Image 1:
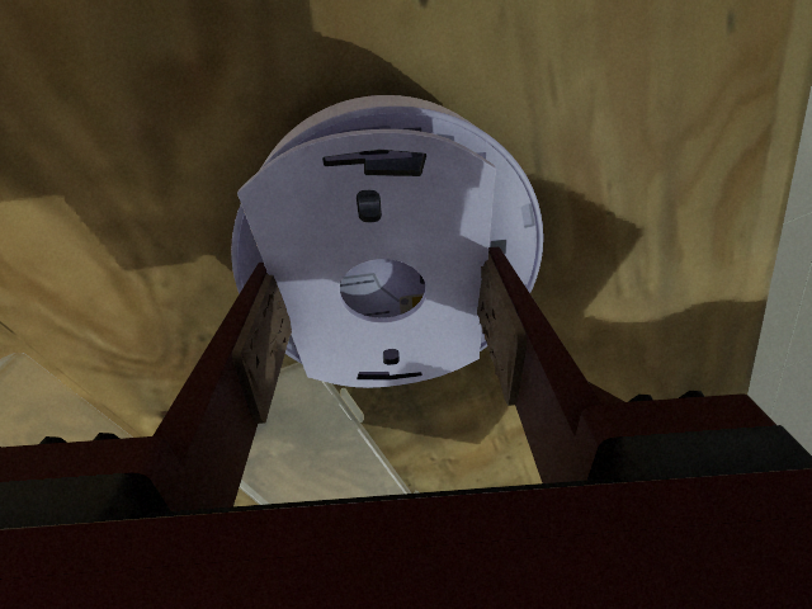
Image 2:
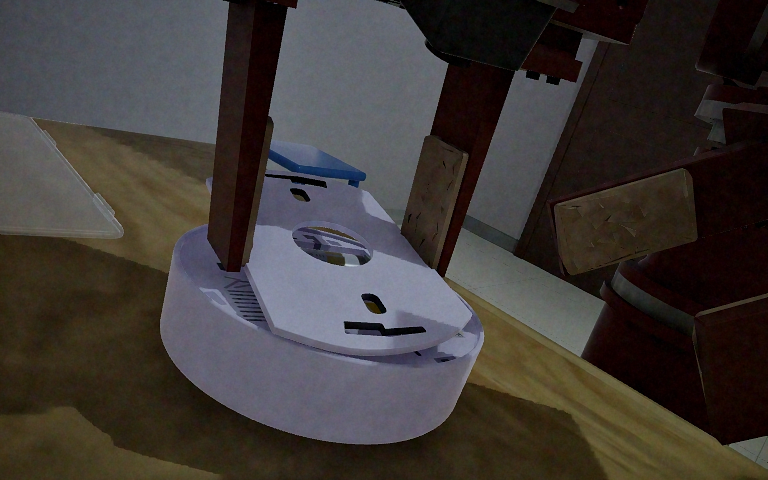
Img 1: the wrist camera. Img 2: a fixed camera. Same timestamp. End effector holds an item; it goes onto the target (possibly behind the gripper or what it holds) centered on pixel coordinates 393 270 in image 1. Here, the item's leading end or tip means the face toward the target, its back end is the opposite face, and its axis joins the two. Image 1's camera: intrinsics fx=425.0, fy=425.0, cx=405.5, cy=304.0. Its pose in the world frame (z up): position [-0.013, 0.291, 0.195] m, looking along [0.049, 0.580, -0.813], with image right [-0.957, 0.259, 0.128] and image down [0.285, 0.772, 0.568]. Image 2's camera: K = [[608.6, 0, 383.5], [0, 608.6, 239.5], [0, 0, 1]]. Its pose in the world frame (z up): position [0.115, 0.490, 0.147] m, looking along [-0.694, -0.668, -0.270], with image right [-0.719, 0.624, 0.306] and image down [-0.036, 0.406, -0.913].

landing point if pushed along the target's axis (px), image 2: [319, 282]
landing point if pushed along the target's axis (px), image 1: [378, 270]
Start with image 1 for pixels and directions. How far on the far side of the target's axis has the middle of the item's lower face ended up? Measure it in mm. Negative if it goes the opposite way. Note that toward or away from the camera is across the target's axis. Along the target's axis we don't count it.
-1
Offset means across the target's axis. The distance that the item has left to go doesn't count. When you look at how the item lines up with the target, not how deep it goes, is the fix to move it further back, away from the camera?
Yes
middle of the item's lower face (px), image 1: [381, 288]
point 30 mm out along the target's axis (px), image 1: [405, 328]
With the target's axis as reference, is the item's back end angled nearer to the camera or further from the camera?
further
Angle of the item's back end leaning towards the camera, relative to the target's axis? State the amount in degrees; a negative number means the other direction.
-10
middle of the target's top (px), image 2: [334, 284]
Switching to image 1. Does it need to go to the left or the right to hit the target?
right
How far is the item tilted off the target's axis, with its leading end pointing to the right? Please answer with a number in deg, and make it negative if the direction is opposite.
+5
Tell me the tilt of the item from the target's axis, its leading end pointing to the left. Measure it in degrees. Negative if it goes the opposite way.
-5
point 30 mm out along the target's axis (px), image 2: [363, 194]
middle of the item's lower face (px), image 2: [330, 249]
